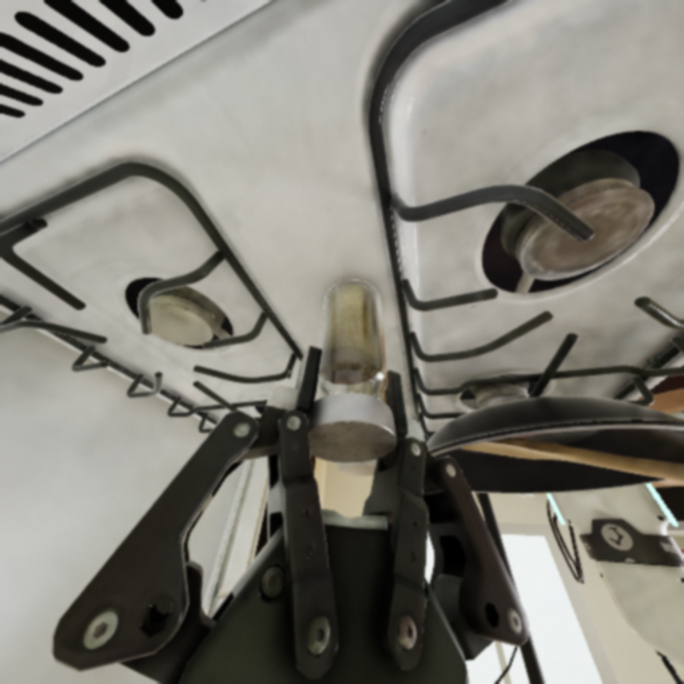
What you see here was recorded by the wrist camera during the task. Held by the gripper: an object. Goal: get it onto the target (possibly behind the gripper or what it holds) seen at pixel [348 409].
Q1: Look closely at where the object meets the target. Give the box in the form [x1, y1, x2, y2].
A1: [250, 350, 390, 490]
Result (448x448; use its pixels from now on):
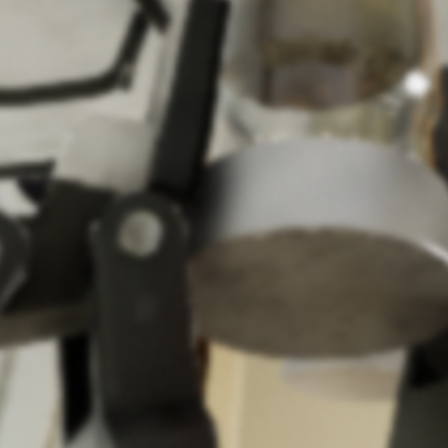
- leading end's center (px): (313, 216)
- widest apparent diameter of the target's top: 235 px
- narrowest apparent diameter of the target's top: 102 px
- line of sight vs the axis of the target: 65°
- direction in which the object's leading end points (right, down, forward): [0.01, -0.68, 0.73]
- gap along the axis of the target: 5.6 mm
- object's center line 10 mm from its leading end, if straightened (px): (311, 281)
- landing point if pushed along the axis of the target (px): (315, 183)

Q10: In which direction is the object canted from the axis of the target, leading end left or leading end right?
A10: left

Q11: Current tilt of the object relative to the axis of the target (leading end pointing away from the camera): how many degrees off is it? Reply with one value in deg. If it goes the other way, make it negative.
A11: 6
